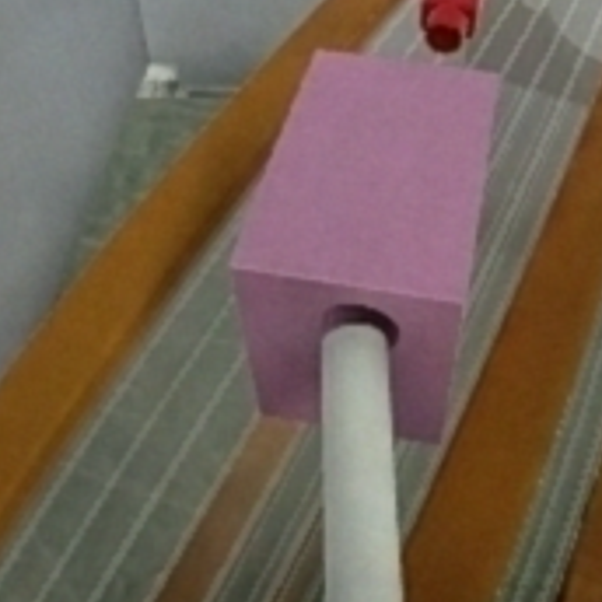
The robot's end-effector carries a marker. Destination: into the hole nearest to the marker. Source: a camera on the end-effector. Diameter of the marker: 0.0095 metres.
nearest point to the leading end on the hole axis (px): (356, 344)
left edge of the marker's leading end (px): (323, 342)
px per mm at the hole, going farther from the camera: 3.7
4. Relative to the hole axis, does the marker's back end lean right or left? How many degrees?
12° right
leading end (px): (354, 344)
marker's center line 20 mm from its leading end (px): (358, 462)
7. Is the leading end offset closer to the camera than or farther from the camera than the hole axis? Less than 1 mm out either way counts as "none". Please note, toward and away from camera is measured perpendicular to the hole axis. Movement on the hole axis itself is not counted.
none
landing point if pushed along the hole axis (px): (358, 329)
